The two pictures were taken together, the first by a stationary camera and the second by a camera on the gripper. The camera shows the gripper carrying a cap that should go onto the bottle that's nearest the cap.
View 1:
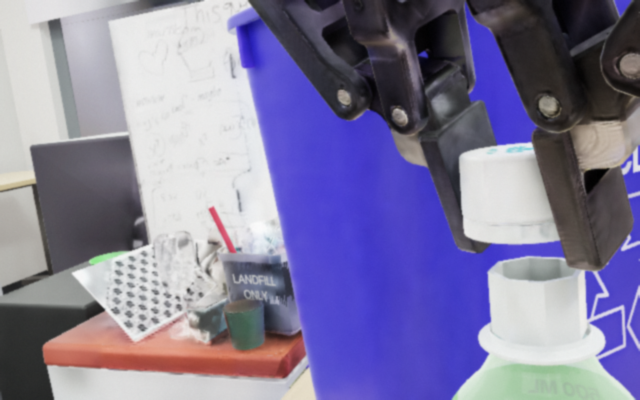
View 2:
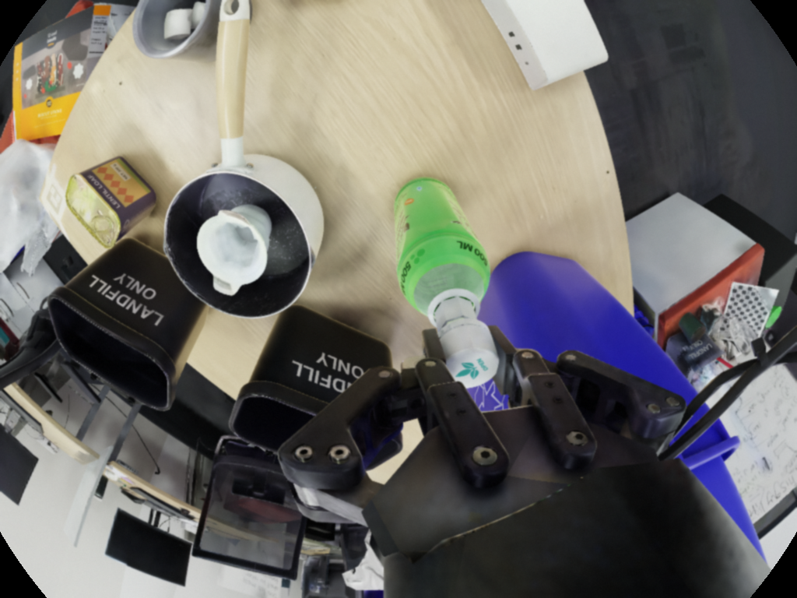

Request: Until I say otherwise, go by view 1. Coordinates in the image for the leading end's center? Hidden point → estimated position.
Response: (523, 230)
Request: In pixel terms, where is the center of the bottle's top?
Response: (535, 268)
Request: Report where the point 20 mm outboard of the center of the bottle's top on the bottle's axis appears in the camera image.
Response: (531, 195)
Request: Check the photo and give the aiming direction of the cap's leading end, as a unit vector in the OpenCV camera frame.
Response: [0.12, 0.98, 0.16]
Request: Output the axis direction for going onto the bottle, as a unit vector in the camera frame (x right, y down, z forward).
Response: [0.11, 0.98, 0.16]
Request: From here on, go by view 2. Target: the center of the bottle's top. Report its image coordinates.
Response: (459, 332)
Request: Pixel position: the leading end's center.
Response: (462, 339)
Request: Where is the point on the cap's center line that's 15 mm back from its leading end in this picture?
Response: (467, 361)
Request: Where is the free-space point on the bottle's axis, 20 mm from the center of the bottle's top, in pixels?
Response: (466, 358)
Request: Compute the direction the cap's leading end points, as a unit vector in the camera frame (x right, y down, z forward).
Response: [-0.03, -0.60, 0.80]
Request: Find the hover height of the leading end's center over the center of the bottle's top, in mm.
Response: 12.1 mm
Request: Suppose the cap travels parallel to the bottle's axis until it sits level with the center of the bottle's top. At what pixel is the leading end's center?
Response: (458, 324)
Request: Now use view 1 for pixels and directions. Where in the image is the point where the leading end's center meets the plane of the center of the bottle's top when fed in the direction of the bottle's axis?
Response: (526, 275)
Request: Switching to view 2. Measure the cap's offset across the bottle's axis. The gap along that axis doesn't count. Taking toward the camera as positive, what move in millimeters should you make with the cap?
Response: -6.1 mm
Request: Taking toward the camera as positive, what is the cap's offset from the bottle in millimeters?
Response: 6.1 mm
